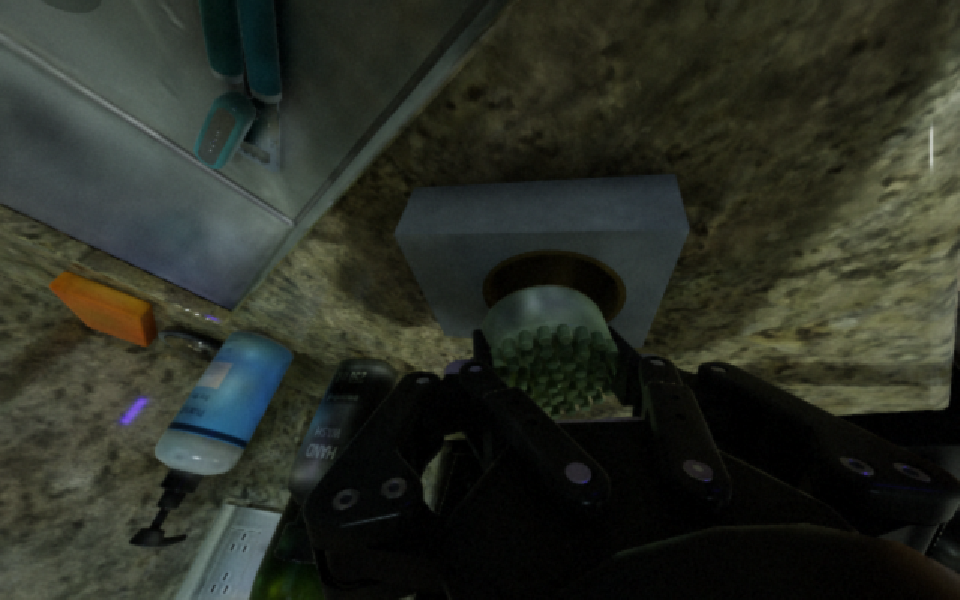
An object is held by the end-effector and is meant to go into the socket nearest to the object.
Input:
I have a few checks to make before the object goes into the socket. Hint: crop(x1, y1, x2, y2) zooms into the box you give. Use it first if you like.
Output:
crop(430, 190, 680, 440)
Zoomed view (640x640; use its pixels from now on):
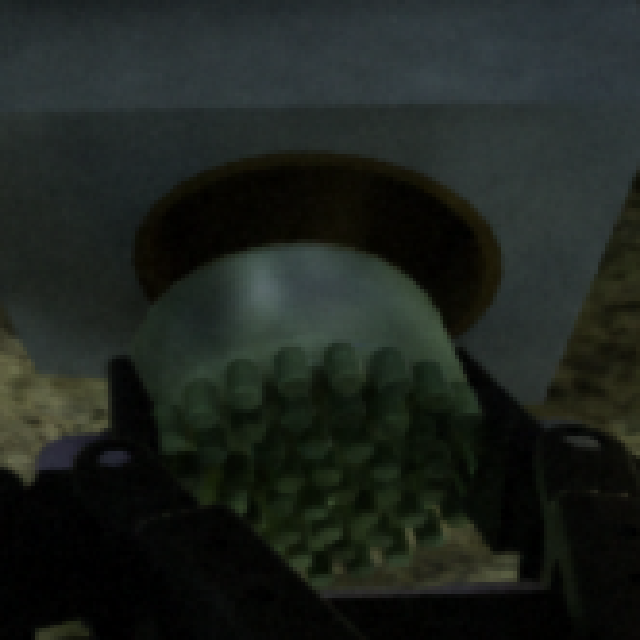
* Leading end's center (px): (278, 349)
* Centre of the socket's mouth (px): (308, 278)
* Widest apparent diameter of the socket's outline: 339 px
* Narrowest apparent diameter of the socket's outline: 198 px
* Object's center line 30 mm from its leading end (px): (306, 476)
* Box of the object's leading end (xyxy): [132, 236, 427, 440]
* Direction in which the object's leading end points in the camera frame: [-0.03, -0.67, 0.74]
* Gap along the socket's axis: 7.6 mm
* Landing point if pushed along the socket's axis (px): (281, 318)
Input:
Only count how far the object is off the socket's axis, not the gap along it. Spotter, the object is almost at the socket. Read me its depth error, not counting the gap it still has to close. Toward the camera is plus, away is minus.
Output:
-14.3 mm
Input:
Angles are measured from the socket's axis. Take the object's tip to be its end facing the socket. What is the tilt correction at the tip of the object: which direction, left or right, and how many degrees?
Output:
Right, 13°
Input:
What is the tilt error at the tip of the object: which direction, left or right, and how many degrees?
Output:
Left, 13°
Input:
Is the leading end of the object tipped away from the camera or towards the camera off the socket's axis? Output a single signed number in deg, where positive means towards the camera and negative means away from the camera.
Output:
-11
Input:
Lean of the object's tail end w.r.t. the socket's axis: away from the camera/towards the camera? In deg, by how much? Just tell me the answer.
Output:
Towards, 11°
